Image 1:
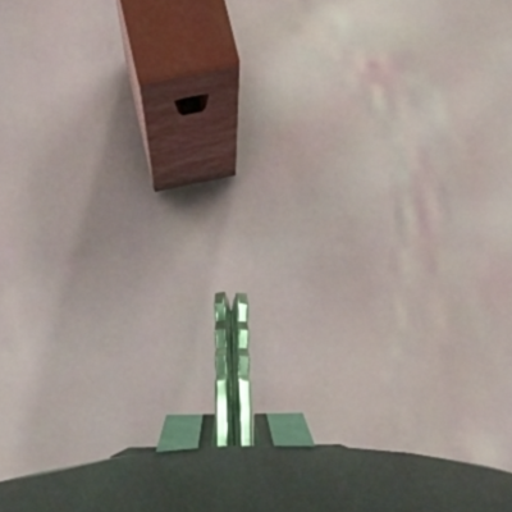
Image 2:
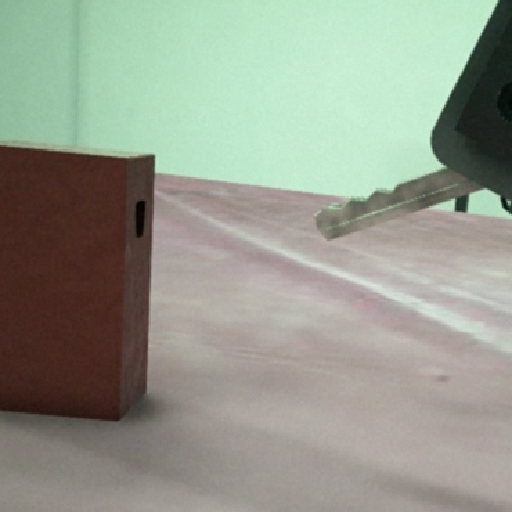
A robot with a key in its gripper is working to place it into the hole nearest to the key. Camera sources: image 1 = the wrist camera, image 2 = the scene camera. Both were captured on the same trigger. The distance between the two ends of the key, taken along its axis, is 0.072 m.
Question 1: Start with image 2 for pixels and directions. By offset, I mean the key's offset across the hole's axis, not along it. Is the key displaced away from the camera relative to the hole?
No
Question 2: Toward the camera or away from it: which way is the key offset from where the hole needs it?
Toward
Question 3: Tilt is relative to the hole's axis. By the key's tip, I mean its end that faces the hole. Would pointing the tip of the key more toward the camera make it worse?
No
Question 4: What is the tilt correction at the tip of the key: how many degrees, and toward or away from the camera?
16° toward the camera
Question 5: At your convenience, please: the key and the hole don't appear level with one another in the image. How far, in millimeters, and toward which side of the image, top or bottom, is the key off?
Toward the top, 1.8 mm
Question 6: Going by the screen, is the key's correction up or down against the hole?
The correction is down on the screen.
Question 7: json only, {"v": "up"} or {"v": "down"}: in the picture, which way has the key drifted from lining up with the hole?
{"v": "up"}
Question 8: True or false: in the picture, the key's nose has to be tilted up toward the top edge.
True
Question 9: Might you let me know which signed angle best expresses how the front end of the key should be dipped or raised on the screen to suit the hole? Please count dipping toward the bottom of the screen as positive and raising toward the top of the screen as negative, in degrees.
-23°
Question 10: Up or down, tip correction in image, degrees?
Up 23°
